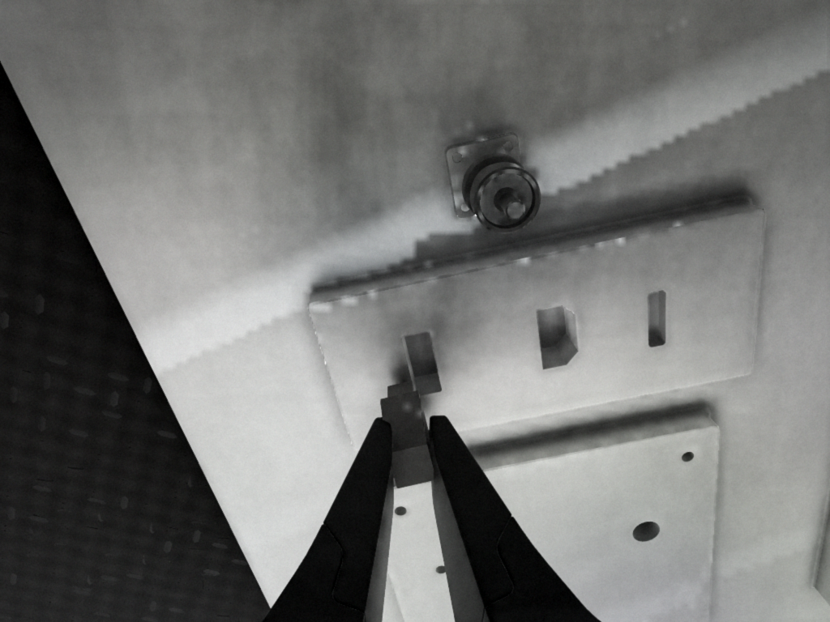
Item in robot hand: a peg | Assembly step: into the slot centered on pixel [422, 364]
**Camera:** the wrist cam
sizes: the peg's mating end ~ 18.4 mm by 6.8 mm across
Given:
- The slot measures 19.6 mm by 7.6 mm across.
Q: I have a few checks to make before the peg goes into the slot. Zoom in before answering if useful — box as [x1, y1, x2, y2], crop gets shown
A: [260, 290, 510, 540]
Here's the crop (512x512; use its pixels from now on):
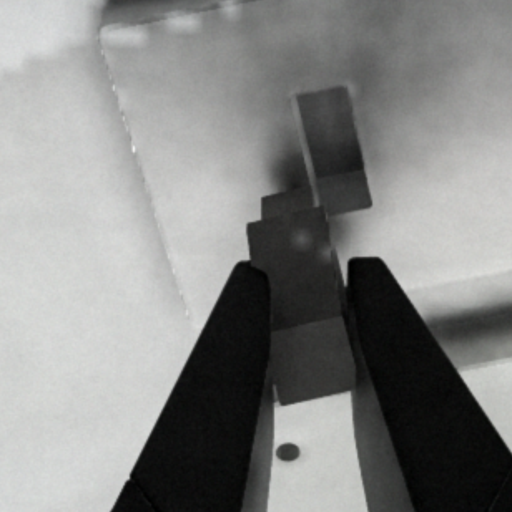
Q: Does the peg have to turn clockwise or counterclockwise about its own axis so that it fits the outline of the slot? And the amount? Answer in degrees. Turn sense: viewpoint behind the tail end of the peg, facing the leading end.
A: clockwise, 1 degree
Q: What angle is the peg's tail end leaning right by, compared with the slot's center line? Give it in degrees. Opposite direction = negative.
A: 1
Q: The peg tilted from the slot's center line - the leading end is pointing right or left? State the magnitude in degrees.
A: left, 1 degree
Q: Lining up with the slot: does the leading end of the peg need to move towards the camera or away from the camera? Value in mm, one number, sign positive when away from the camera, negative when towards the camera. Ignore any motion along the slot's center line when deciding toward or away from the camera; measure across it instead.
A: -12.5
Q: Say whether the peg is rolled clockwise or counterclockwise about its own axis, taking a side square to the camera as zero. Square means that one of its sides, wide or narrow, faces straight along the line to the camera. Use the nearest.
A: counterclockwise
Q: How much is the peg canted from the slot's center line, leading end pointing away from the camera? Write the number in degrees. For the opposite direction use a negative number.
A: 8
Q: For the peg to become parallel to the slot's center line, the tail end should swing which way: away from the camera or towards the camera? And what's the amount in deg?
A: away, 8 degrees
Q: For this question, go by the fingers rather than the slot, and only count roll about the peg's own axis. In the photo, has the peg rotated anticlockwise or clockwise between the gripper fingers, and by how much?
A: It has rotated 13° anticlockwise between the fingers.
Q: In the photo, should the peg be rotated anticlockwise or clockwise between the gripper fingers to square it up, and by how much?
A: It should be rotated 13° clockwise between the fingers.
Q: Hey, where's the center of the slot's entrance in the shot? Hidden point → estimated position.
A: [332, 152]
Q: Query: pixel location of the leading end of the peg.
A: [302, 251]
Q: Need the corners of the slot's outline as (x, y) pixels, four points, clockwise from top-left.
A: [288, 94], [346, 83], [373, 207], [318, 218]
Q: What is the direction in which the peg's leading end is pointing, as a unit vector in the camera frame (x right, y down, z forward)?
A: [-0.05, -0.30, 0.95]
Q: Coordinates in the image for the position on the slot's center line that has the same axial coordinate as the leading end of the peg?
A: [334, 169]
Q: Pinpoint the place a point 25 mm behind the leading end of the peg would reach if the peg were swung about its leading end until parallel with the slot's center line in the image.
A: [309, 383]
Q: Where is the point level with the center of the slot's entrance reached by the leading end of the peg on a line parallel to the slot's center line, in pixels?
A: [301, 233]
